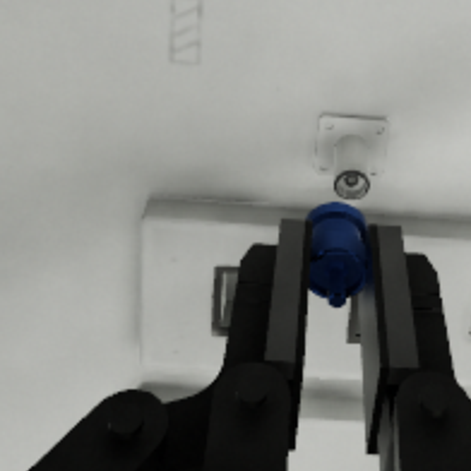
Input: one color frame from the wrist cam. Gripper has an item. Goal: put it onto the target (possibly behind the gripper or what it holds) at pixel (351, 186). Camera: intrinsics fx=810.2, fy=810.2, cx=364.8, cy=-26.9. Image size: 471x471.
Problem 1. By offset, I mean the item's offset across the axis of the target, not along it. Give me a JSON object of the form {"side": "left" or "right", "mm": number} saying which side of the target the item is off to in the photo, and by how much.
{"side": "left", "mm": 3.8}
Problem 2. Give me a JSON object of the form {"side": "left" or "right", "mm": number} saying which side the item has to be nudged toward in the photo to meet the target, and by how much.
{"side": "right", "mm": 3.8}
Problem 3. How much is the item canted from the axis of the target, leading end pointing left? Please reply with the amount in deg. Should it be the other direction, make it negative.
1
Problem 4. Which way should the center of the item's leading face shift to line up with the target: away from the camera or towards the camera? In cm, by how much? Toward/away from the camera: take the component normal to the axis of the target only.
0.32 cm towards
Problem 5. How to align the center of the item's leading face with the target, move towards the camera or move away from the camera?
Towards
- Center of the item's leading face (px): (335, 227)
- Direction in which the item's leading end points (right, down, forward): [-0.04, -0.36, 0.93]
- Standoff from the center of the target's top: 1.04 cm
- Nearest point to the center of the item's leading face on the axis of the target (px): (352, 215)
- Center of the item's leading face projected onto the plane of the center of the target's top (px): (335, 197)
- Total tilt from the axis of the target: 1°
